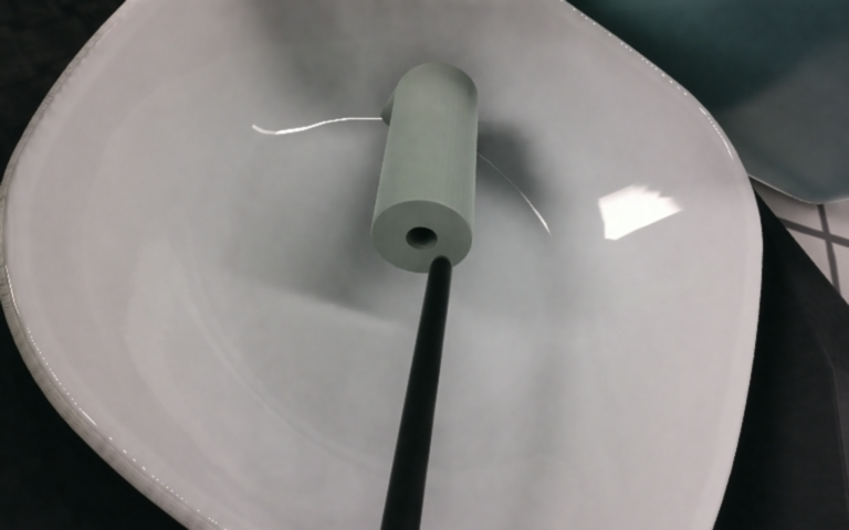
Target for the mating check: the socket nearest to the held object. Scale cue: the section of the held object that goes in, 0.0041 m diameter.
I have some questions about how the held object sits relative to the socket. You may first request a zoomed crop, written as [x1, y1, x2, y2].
[340, 150, 580, 390]
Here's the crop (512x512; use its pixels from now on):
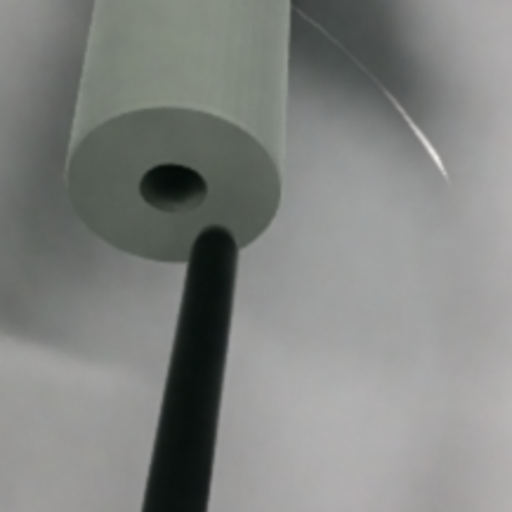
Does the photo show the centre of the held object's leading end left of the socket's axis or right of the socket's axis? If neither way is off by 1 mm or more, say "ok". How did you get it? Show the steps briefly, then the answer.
Leading end at [217, 235], socket at [173, 188]
Gap along the axis ≈ 2.8 mm
Pushed straight in, it lands at [219, 209]
Its miss has a component of 48.2 px right
Scale that way ≈ 13.07 px/mm
Offset = 48.2 / 13.07 = 3.7 mm
So: right
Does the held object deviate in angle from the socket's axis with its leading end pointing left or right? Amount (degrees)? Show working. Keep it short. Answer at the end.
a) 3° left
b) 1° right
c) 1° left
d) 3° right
Leading end at [217, 235]
10 mm back along its center line: [202, 331]
If it were straight, that would be at [210, 334]
The difference has a component of 7.8 px left
At about 14.04 px/mm, that's 7.8 / 14.04 = 0.6 mm
Its tail end leans asin(0.6 / 10) = 3° that way, so its leading end points right
So: d
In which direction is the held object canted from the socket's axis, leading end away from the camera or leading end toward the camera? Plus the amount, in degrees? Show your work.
If it were straight, the held object would be seen about 45° from end-on
It's seen about 44° from end-on
Its tail end leans 45 - 44 = 1° toward the camera, so its leading end points away from the camera
So: 1° away
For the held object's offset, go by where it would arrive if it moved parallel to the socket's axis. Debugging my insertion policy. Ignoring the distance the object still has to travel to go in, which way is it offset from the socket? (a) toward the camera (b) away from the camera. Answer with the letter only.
b
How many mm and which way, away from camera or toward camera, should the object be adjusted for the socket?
1.7 mm toward the camera.
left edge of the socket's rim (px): [139, 185]
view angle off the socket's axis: 44°
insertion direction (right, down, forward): [0.07, -0.72, 0.70]
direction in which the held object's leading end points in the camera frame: [0.13, -0.69, 0.71]
